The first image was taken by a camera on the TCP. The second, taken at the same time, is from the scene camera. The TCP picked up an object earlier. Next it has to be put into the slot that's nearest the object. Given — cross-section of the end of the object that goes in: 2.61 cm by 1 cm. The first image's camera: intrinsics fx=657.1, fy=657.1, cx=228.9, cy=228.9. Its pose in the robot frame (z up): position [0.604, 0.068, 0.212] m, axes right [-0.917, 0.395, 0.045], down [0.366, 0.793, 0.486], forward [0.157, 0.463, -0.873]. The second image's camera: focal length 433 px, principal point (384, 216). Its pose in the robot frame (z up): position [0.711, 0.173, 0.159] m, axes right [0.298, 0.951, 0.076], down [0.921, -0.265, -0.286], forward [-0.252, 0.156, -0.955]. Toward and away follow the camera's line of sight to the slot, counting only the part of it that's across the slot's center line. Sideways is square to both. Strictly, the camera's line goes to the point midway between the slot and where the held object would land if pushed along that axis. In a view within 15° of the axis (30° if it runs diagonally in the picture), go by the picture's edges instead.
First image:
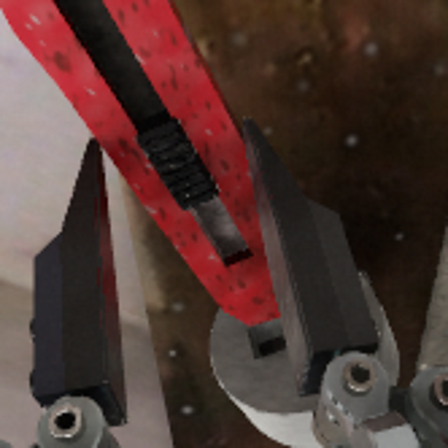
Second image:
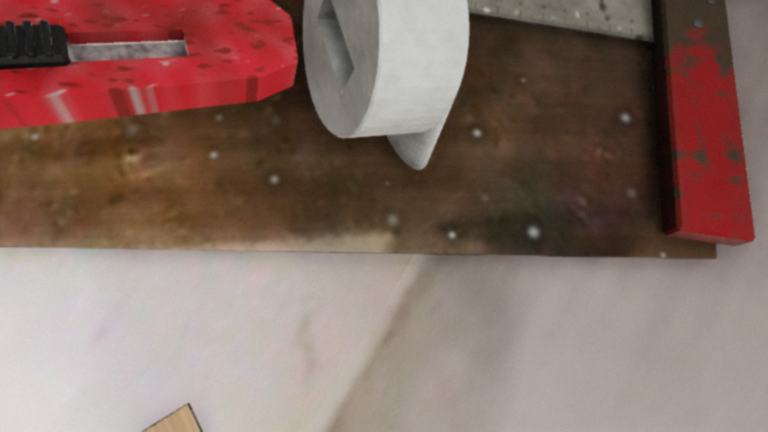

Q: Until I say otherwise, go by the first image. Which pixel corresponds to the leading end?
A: (280, 304)
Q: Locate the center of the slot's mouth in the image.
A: (292, 328)
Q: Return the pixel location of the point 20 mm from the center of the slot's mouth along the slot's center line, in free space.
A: (272, 295)
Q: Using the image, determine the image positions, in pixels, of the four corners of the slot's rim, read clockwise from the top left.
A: (246, 329), (329, 297), (340, 328), (254, 360)
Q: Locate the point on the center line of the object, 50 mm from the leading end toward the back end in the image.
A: (212, 188)
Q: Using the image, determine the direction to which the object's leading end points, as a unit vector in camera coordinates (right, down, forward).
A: [0.39, 0.64, 0.67]
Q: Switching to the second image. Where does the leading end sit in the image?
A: (293, 43)
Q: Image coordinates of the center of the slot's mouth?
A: (334, 41)
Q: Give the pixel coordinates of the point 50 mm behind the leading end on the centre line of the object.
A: (84, 52)
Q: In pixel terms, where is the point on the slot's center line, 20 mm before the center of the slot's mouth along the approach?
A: (265, 39)
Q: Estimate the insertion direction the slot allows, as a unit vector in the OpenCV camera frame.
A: [0.87, -0.15, 0.47]
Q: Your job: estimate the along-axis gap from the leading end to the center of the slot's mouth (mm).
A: 11.7 mm
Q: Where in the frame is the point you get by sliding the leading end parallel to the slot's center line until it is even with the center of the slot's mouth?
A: (332, 44)
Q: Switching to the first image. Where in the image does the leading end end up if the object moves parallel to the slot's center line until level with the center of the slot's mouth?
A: (292, 323)
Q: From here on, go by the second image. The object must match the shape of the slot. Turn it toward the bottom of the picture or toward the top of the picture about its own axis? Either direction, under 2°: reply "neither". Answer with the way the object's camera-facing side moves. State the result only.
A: neither
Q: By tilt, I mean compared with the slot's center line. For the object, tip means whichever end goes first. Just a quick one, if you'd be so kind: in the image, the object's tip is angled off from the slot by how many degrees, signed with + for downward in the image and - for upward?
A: -4°
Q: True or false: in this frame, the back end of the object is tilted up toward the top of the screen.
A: False
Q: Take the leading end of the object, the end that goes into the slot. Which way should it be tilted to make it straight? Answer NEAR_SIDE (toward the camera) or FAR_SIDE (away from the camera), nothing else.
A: FAR_SIDE
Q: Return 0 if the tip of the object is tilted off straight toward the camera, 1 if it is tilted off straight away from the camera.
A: 0
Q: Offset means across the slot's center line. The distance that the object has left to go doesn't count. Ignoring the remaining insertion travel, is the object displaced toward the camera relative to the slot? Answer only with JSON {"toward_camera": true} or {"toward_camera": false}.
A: {"toward_camera": false}
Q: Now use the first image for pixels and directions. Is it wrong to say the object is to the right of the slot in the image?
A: No
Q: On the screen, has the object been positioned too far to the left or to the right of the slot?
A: It has been positioned too far to the right.
